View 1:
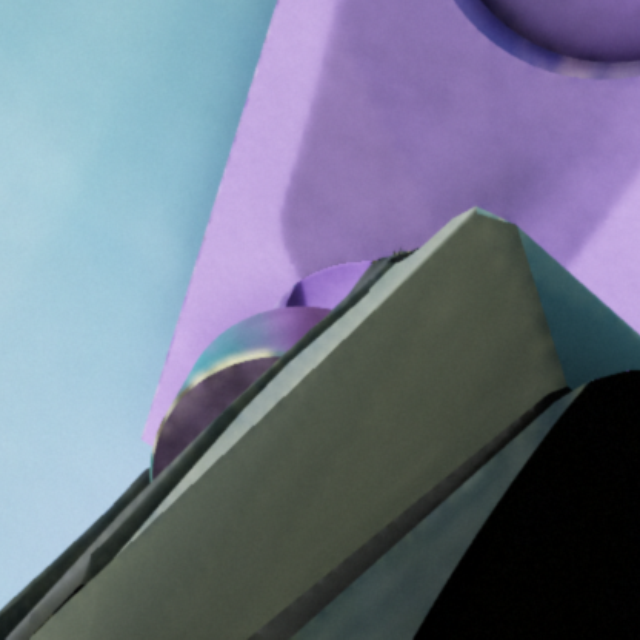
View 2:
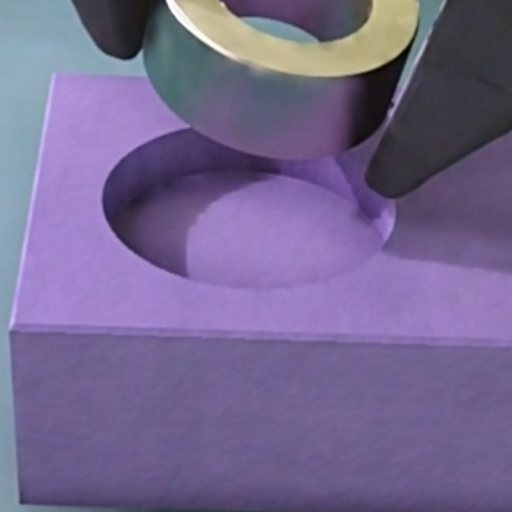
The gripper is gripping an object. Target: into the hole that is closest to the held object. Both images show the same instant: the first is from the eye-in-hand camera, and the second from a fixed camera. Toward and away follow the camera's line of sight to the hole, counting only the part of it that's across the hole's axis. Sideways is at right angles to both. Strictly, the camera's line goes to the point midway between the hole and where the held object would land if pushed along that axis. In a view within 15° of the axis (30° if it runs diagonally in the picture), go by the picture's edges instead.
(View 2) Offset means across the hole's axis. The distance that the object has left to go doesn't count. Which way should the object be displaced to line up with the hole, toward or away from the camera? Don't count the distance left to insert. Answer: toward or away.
toward
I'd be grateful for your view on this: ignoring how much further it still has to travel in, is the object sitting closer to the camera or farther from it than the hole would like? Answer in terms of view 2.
farther
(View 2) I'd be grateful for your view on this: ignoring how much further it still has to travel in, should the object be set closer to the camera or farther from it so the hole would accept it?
closer
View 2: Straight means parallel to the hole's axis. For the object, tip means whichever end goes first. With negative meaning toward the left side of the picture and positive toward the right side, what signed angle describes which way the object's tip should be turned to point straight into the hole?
+9°
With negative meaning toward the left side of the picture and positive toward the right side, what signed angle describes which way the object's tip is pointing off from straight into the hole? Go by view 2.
-9°
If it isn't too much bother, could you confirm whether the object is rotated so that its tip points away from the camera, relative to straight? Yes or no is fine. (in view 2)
Yes
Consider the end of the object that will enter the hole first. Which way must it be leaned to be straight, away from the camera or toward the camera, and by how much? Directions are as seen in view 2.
Toward the camera, 11°
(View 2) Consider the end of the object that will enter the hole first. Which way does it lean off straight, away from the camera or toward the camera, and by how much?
Away from the camera, 11°
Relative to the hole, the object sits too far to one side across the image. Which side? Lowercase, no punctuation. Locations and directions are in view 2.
right
